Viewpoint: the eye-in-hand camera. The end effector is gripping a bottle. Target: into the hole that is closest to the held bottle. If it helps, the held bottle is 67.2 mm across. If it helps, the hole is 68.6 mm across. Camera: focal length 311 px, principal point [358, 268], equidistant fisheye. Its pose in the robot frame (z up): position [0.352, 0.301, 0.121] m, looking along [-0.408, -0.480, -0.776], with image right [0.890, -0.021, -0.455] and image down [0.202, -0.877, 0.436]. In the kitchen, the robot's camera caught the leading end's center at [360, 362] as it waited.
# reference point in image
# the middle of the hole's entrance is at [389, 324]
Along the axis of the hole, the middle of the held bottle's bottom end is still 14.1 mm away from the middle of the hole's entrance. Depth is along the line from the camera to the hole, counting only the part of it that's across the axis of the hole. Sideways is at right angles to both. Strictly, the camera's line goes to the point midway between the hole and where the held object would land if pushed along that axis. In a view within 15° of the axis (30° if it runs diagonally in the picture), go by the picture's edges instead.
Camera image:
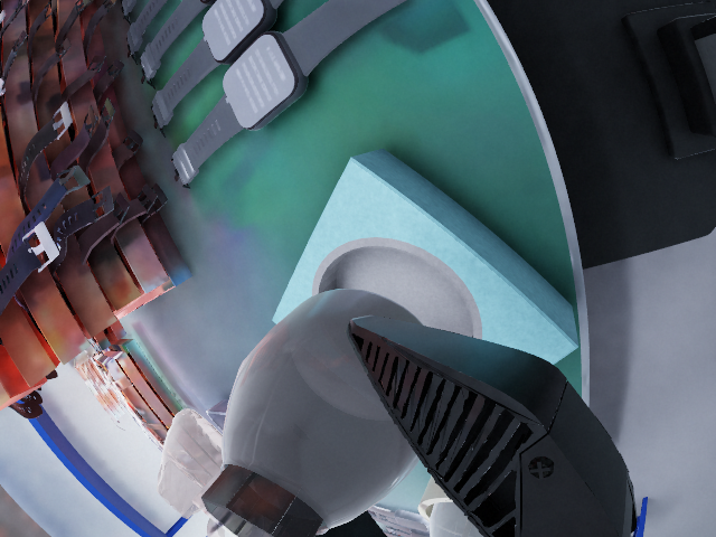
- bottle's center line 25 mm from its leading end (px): [336, 402]
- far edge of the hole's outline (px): [360, 366]
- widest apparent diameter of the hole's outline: 166 px
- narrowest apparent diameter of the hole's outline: 124 px
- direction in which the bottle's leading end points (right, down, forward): [0.35, -0.33, 0.88]
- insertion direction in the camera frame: [0.46, -0.44, 0.78]
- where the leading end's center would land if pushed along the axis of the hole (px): [375, 341]
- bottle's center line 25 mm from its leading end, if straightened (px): [329, 406]
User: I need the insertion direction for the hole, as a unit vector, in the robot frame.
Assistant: [0.00, 0.00, -1.00]
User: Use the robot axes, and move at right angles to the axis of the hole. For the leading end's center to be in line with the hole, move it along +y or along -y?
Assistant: +y
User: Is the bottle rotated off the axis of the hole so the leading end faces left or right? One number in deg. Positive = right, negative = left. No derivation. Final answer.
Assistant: -3
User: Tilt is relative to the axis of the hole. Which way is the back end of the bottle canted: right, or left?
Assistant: It's canted right.
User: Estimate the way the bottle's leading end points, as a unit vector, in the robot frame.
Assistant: [-0.12, -0.14, -0.98]
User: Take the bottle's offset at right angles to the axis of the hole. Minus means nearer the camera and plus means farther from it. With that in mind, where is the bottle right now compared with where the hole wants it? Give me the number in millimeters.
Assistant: +13.0 mm
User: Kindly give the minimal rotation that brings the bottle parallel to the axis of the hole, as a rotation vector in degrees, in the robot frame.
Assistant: [8, -7, 0]
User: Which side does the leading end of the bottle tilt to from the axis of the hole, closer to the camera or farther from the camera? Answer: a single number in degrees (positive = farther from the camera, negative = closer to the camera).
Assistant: 10
